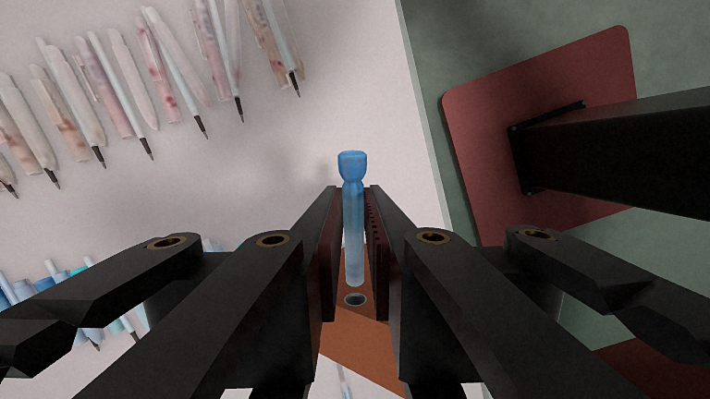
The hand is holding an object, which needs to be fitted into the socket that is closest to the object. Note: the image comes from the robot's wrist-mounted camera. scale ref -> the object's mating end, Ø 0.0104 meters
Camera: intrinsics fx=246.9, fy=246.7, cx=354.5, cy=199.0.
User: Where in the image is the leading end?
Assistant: (354, 280)
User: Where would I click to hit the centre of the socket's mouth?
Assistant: (355, 299)
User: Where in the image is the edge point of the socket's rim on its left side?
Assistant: (345, 299)
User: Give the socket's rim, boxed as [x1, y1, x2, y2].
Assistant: [345, 293, 365, 305]
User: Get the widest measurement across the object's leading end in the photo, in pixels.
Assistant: 18
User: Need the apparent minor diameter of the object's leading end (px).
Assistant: 13
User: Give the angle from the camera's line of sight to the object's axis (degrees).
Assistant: 48
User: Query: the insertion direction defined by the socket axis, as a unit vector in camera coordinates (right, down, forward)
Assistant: [0.03, 0.98, 0.20]
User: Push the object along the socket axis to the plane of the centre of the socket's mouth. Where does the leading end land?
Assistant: (355, 301)
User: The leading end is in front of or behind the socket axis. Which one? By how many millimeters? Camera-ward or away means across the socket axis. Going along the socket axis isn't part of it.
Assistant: 3 mm in front
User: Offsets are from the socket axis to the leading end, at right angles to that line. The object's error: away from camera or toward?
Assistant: Toward the camera.
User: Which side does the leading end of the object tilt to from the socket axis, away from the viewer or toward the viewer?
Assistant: Away
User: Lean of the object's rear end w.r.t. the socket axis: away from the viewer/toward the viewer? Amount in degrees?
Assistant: 12° toward
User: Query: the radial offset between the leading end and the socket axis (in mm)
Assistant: 3
